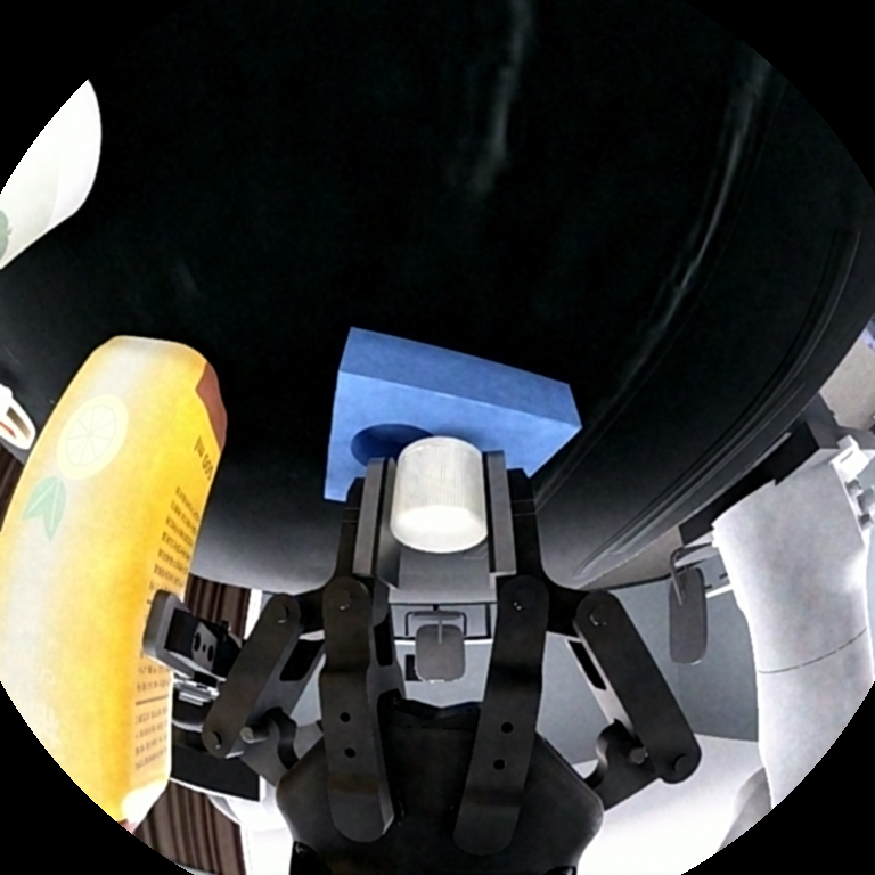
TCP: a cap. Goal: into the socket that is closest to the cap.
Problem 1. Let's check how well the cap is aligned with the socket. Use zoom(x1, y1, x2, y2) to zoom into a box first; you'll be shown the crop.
zoom(240, 310, 590, 660)
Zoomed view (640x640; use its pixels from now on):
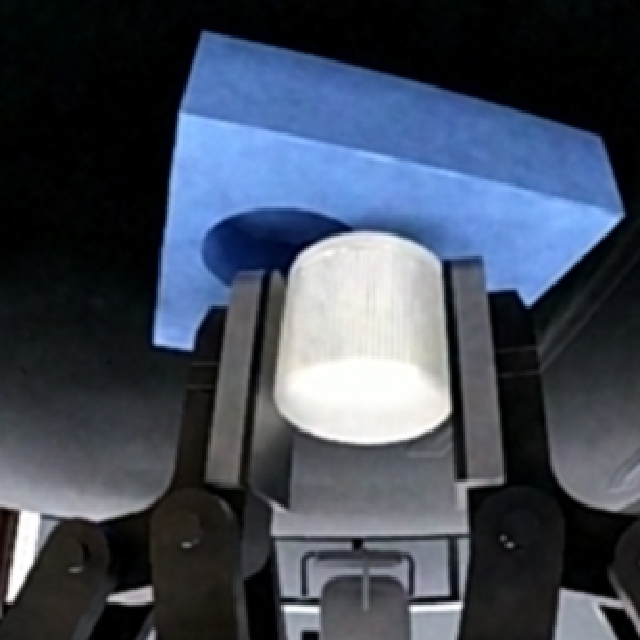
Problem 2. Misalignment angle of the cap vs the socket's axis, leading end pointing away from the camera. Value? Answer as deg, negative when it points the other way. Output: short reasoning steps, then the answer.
Leading end at (367,285)
20 mm back along its center line: (364,381)
If it were straight, that would be at (369,388)
The difference has a component of 5.7 px towards the camera
At about 2.24 px/mm, that's 5.7 / 2.24 = 2.5 mm
Its tail end leans asin(2.5 / 20) = 7° that way, so its leading end points away from the camera
=> +7
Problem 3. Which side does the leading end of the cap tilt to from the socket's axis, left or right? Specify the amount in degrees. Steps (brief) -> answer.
Leading end at (367,285)
20 mm back along its center line: (364,381)
If it were straight, that would be at (369,388)
The difference has a component of 5.3 px left
At about 6.02 px/mm, that's 5.3 / 6.02 = 0.9 mm
Its tail end leans asin(0.9 / 20) = 3° that way, so its leading end points right
=> Right, 3°
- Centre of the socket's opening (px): (285,260)
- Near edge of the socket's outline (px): (282,207)
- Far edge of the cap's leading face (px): (362,330)
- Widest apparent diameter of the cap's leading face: 158 px
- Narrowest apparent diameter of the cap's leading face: 98 px
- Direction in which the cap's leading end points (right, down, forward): [0.03, -0.73, 0.68]
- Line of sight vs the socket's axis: 57°
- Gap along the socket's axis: 5.5 mm
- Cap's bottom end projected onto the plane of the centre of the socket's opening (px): (367,260)
